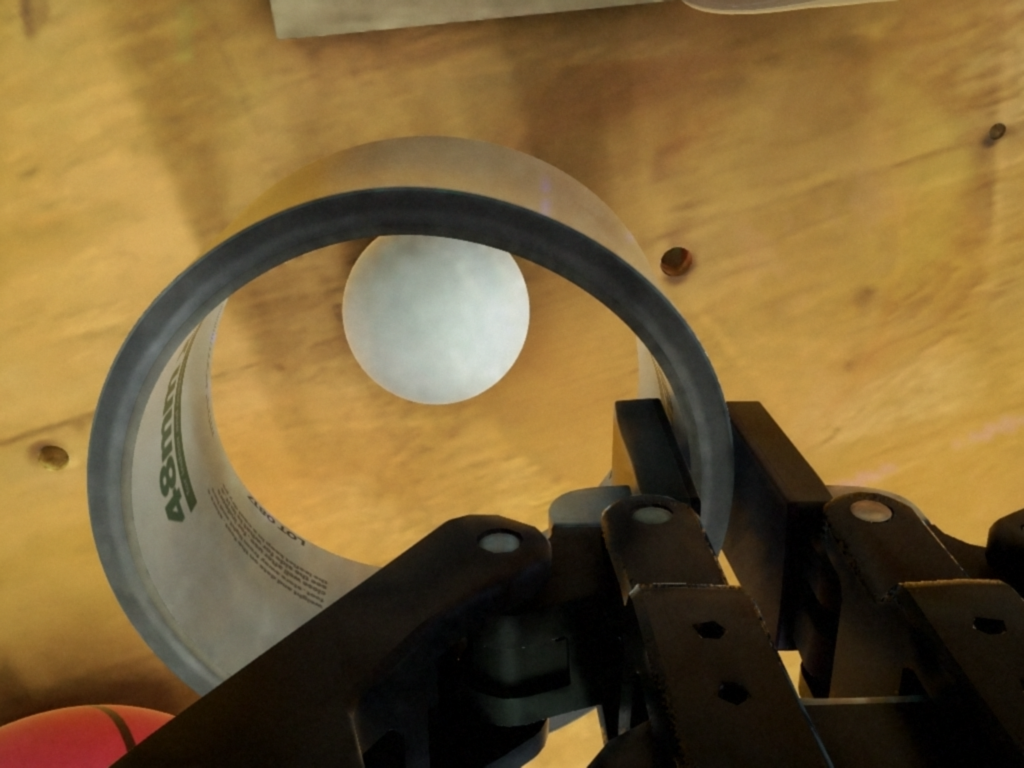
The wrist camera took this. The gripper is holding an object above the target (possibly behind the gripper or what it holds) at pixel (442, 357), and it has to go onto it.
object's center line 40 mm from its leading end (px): [408, 475]
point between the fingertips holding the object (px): [685, 453]
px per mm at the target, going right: 5.0
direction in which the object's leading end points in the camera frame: [-0.03, -0.35, 0.94]
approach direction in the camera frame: [-0.12, -0.53, 0.84]
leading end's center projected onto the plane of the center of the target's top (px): [418, 336]

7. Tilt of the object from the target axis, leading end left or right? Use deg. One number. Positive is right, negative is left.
+4.5

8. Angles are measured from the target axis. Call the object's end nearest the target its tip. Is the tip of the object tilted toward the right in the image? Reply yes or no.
yes

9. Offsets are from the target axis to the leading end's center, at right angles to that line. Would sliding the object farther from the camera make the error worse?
No

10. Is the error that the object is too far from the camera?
No

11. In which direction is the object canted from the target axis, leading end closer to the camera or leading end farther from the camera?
farther
